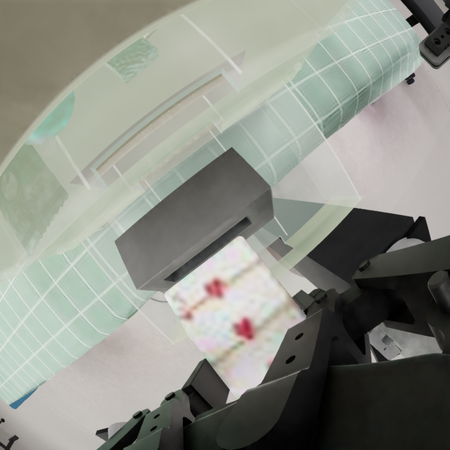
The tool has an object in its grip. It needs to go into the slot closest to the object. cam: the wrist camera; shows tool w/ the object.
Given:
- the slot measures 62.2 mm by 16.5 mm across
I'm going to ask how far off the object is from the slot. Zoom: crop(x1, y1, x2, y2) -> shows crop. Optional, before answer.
crop(100, 160, 330, 390)
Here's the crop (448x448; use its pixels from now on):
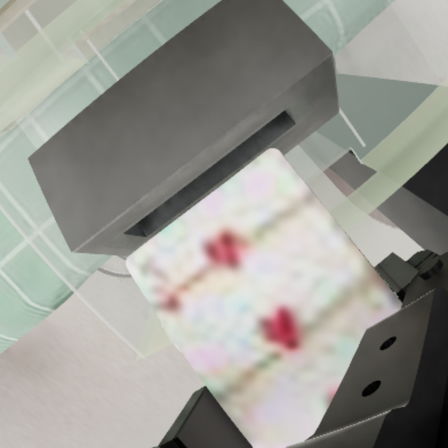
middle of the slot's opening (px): (211, 178)
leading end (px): (200, 207)
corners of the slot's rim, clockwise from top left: (122, 233), (288, 107), (296, 123), (146, 237)
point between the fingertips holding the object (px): (313, 356)
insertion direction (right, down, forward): [-0.56, -0.74, 0.37]
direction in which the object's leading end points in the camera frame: [-0.58, -0.73, 0.36]
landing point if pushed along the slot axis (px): (190, 192)
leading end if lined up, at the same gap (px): (221, 192)

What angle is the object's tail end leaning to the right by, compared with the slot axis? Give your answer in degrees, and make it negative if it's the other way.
+1.1

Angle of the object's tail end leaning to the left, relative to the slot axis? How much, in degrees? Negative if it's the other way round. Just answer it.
-1.1
